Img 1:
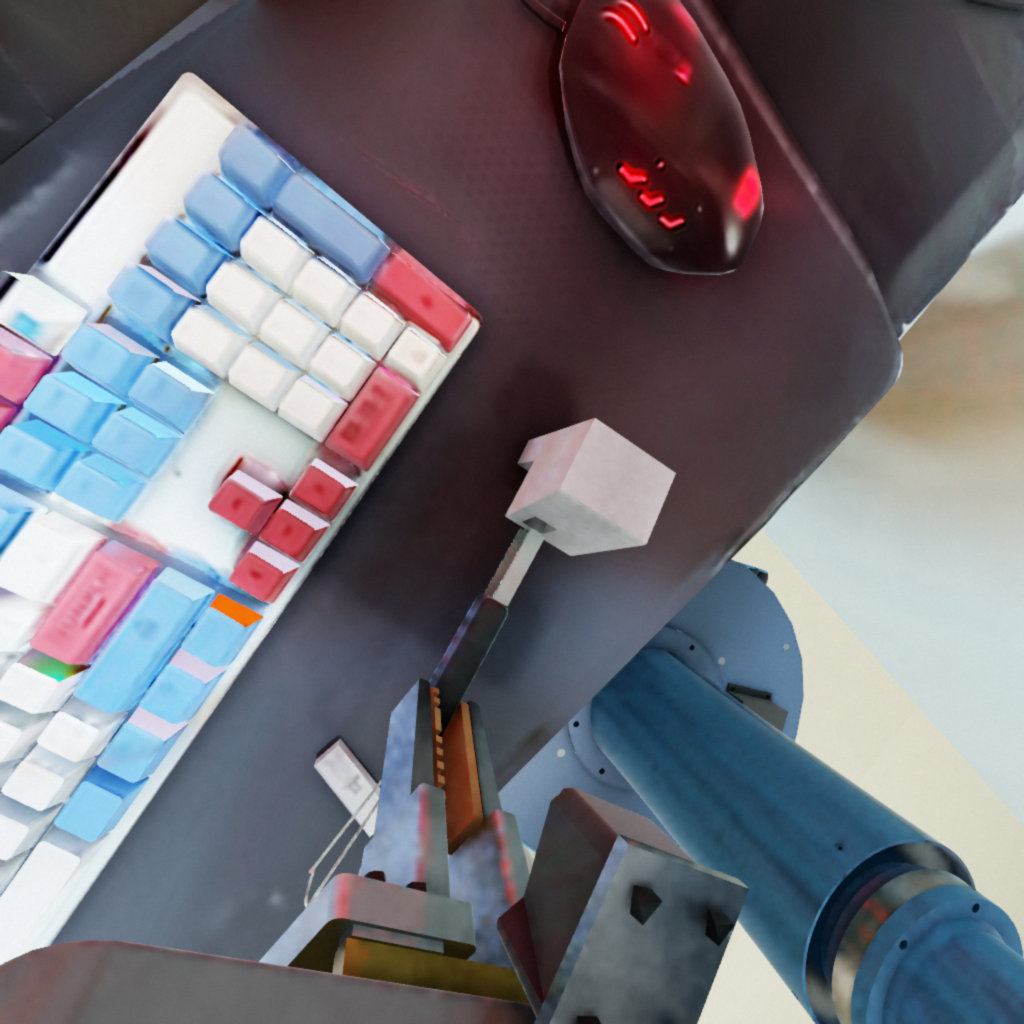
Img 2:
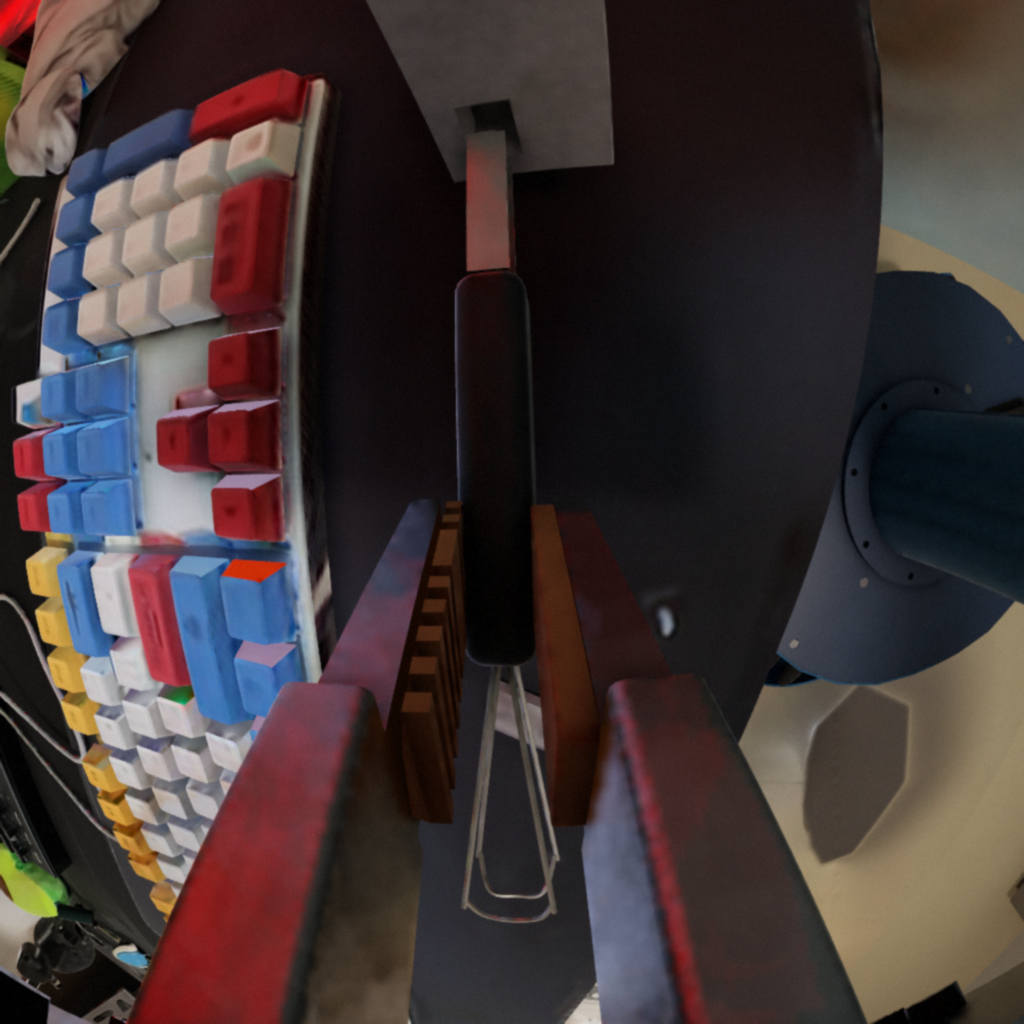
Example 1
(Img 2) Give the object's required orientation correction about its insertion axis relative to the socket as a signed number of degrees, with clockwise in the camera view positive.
-4°

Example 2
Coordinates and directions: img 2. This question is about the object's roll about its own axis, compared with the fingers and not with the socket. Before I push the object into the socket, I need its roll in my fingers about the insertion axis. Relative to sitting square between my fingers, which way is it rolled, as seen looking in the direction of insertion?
Counterclockwise

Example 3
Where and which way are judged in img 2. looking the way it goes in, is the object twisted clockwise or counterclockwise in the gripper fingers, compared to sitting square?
counterclockwise

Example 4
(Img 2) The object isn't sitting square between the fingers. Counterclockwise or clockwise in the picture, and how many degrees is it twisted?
Counterclockwise, 7°

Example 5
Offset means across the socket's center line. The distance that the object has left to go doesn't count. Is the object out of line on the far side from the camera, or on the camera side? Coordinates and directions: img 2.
On the far side from the camera, 2.2 mm.

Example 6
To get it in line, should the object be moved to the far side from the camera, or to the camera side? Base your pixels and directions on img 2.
To the camera side, 2.2 mm.

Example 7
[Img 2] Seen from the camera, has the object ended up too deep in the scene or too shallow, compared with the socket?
Too deep

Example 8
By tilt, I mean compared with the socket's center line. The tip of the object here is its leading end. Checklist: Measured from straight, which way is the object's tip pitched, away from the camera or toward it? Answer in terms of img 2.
The tip is pitched 6° toward the camera.

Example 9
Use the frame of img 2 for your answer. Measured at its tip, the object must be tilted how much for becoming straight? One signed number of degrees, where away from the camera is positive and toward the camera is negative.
+6°
